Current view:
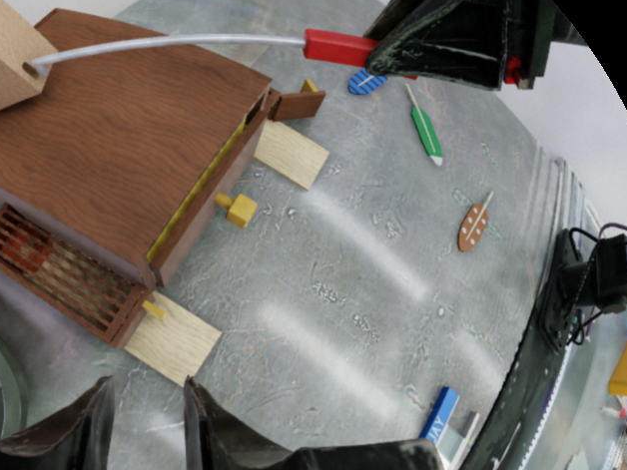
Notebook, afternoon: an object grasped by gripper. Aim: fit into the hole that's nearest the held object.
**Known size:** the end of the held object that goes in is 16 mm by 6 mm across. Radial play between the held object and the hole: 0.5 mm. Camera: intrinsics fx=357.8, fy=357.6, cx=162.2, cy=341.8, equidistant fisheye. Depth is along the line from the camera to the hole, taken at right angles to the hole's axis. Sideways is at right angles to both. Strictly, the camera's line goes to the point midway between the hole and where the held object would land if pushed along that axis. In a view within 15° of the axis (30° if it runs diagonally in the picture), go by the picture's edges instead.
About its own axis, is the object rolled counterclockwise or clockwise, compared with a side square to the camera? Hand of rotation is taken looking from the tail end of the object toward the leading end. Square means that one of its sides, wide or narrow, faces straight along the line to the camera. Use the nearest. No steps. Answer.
Counterclockwise

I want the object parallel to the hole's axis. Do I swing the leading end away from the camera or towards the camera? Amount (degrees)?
Away, 11°

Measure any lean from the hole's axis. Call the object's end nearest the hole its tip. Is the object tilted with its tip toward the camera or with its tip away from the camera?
It's tilted 11° with its tip toward the camera.

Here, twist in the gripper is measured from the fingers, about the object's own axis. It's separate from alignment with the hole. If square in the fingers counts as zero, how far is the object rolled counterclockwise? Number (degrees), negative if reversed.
-4

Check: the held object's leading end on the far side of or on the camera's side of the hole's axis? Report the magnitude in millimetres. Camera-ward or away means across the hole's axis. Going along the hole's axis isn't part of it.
Camera's side, 0.1 mm

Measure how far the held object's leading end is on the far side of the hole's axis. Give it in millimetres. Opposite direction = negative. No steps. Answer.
-0.1

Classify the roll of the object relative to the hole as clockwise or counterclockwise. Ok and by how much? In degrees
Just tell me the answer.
Clockwise, 5°

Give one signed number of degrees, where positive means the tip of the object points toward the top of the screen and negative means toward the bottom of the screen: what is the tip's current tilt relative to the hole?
8

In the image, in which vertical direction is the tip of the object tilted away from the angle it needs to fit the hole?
Up

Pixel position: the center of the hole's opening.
(30, 70)

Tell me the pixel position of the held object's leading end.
(36, 68)

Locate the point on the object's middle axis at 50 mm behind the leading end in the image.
(107, 53)

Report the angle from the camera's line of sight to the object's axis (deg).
62°

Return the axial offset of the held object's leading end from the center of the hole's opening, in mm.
5.4 mm

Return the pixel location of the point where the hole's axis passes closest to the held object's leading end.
(36, 68)

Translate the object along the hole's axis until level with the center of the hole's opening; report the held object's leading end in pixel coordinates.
(30, 70)

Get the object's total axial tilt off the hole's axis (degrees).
14°
